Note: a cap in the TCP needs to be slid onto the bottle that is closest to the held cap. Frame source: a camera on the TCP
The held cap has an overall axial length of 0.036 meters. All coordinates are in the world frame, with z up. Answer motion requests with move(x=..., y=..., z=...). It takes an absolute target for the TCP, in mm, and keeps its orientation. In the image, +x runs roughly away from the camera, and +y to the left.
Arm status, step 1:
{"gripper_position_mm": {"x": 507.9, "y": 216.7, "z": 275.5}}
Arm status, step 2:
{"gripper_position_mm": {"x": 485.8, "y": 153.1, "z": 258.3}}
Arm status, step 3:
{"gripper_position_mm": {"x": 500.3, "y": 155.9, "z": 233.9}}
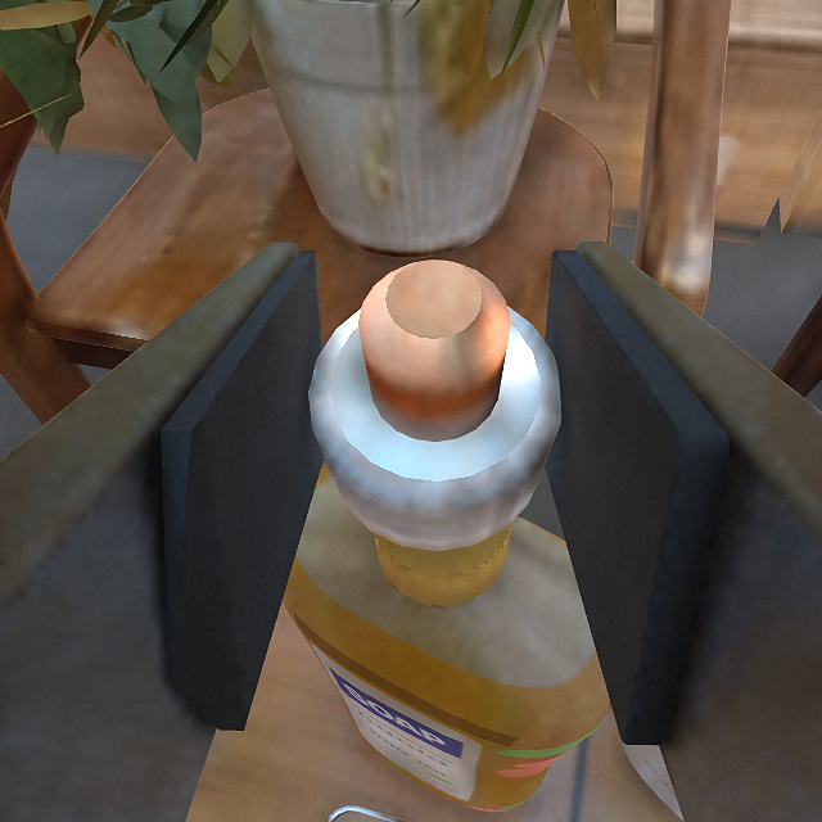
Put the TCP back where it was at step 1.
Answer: move(x=507.9, y=216.7, z=275.5)
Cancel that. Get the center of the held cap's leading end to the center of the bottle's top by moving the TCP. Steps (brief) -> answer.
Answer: Now at {"x": 500.3, "y": 155.9, "z": 233.9}
Move by {"x": 1.7, "y": -0.6, "z": -22.5}
x: 500.3 + 1.7 = 502.0
y: 155.9 - 0.6 = 155.3
z: 233.9 - 22.5 = 211.4
Answer: move(x=502.0, y=155.3, z=211.4)
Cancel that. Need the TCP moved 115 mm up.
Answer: move(x=500.3, y=155.9, z=348.9)
